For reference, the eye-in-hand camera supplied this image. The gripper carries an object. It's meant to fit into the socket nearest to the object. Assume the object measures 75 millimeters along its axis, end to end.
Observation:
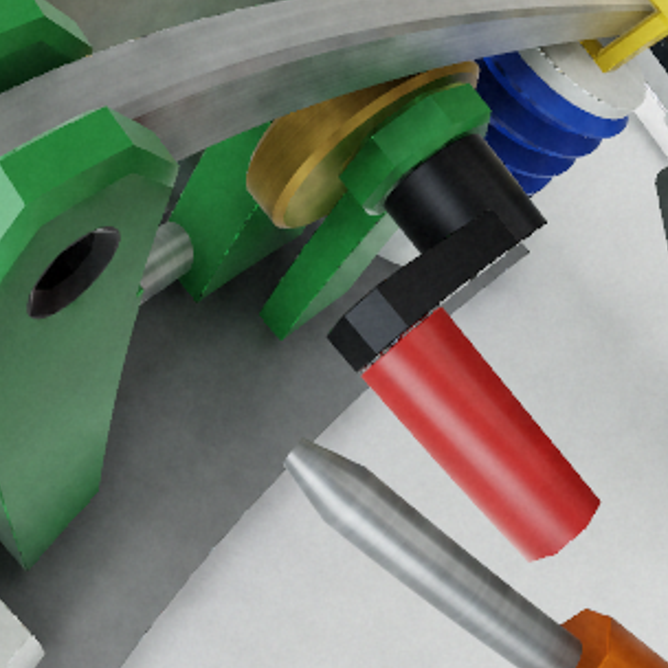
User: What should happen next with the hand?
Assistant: Swing the object's rear end 7° toward the bottom of the picture, pivoting on its leading end. Shift the object 4.9 mm toward the bottom of the picture and 0.9 mm away from the viewer. Then push it straight in.
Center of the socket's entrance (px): [73, 272]
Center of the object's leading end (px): [292, 450]
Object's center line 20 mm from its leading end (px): [462, 588]
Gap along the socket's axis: 26.5 mm
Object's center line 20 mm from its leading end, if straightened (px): [444, 608]
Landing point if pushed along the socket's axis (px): [114, 230]
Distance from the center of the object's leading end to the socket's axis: 5.0 mm
